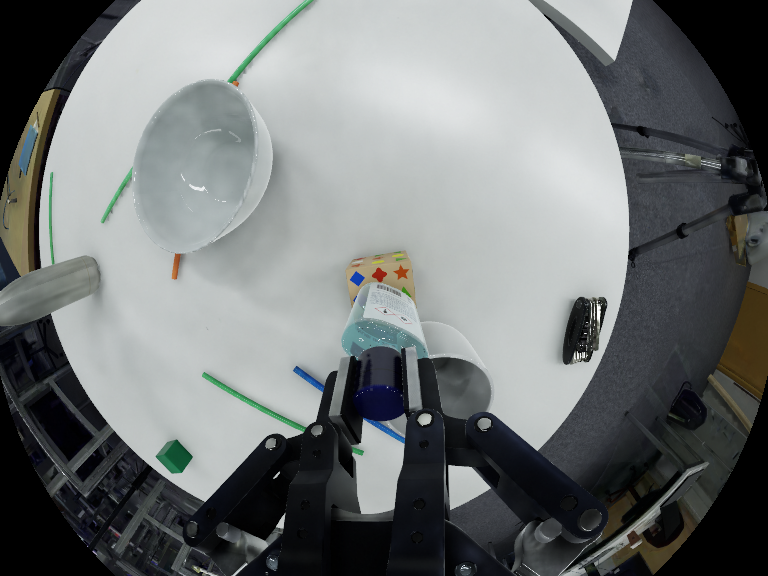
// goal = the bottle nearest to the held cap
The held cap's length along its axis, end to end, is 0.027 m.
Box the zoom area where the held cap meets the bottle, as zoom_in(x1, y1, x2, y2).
zoom_in(310, 320, 410, 420)
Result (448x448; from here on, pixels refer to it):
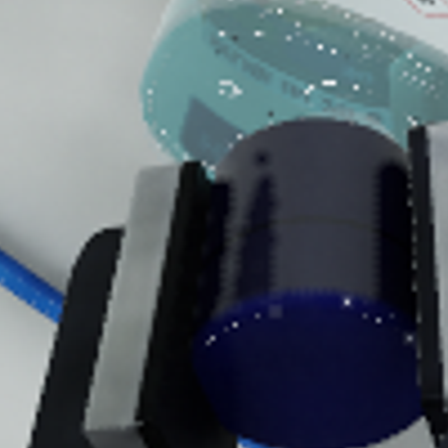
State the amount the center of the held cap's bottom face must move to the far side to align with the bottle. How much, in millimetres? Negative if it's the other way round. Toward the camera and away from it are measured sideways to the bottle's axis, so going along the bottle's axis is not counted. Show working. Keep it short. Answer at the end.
Leading end at (318,199), bottle at (338,168)
Gap along the axis ≈ 6.5 mm
Pushed straight on, it lands at (319,170)
Its miss has a component of 2.9 px to the far side
Scale that way ≈ 7.49 px/mm
Offset = 2.9 / 7.49 = 0.4 mm
So: -0.4
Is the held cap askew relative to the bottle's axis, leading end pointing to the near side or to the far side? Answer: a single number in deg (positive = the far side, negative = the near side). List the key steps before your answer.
Leading end at (318,199)
20 mm back along its center line: (315,334)
If it were straight, that would be at (313,304)
The difference has a component of 32.2 px to the far side
At about 8.11 px/mm, that's 32.2 / 8.11 = 4.0 mm
Its rear end leans asin(4.0 / 20) = 12° that way, so its leading end points to the near side
So: -12
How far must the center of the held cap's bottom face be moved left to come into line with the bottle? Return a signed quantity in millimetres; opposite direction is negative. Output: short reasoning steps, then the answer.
Leading end at (318,199), bottle at (338,168)
Gap along the axis ≈ 6.5 mm
Pushed straight on, it lands at (319,170)
Its miss has a component of 18.2 px left
Scale that way ≈ 8.71 px/mm
Offset = 18.2 / 8.71 = 2.1 mm
So: -2.1
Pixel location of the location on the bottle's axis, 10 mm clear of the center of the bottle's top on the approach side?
(337,213)
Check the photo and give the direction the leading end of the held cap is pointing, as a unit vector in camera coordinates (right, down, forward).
[0.01, -0.44, 0.90]
